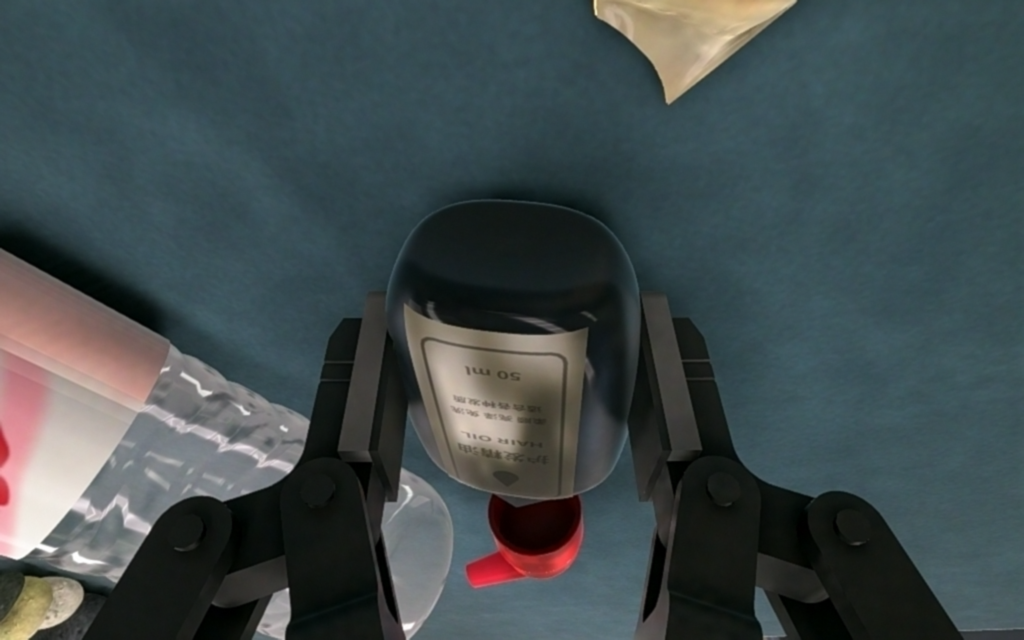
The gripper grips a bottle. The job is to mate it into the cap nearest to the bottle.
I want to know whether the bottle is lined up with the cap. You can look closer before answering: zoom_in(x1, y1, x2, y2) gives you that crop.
zoom_in(260, 170, 730, 640)
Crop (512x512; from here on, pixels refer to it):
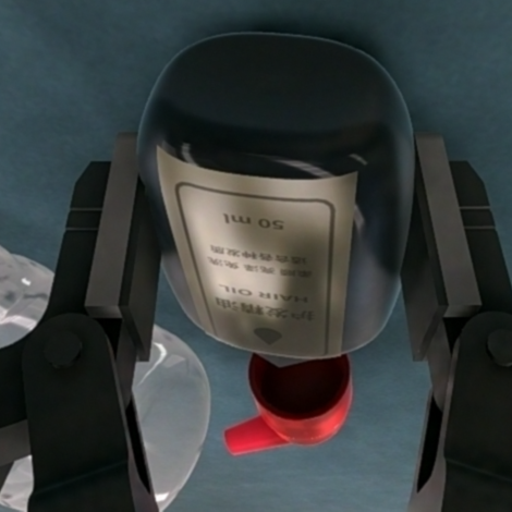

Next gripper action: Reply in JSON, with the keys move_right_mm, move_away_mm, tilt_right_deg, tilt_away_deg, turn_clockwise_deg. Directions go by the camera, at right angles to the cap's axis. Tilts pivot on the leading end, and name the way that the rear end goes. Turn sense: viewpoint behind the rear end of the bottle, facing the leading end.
{"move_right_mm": 0.0, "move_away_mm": 1.6, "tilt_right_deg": -4, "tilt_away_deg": 5, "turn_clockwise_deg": 0}
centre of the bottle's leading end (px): (287, 319)
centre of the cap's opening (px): (298, 368)
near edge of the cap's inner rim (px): (308, 413)
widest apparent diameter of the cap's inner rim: 91 px
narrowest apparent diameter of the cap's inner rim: 85 px
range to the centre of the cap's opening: 21.1 cm
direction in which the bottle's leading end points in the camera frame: [0.05, 0.60, 0.80]
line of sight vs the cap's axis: 24°
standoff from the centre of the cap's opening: 34.6 mm
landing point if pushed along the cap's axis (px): (299, 373)
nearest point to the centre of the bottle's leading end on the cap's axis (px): (286, 314)
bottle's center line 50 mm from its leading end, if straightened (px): (261, 204)
